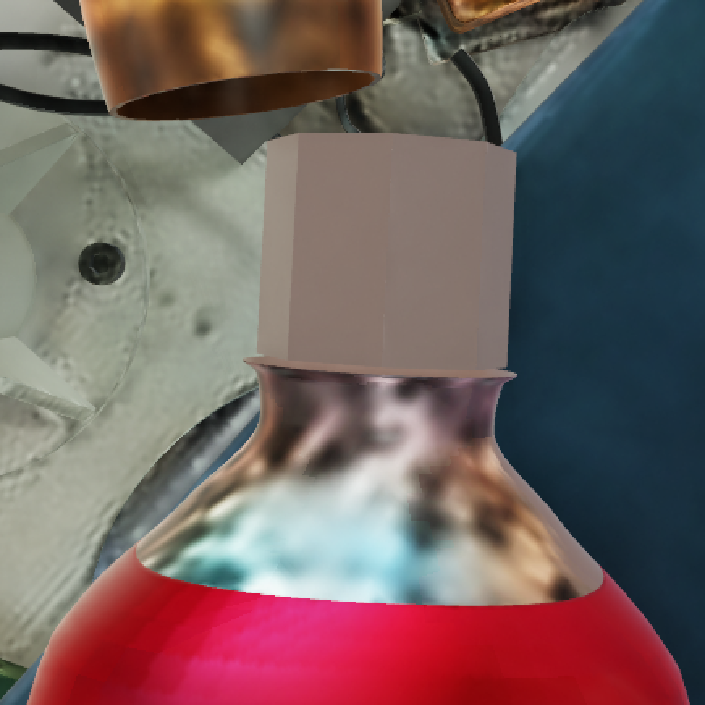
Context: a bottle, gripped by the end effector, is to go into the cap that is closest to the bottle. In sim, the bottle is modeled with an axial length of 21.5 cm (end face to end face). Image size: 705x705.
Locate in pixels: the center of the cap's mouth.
(246, 96)
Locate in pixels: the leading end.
(391, 145)
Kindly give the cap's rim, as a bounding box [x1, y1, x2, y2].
[117, 70, 373, 119]
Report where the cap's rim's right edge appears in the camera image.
(375, 78)
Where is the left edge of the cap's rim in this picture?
(117, 114)
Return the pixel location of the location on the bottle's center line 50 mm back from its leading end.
(364, 646)
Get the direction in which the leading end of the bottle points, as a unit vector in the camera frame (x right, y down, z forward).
[0.05, -1.00, 0.02]
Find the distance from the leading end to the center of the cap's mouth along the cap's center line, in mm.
7.0 mm
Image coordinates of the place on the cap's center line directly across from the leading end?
(256, 165)
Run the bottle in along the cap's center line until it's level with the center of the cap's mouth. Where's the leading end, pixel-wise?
(382, 76)
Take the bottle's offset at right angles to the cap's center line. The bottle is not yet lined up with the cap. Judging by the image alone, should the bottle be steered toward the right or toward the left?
Toward the left
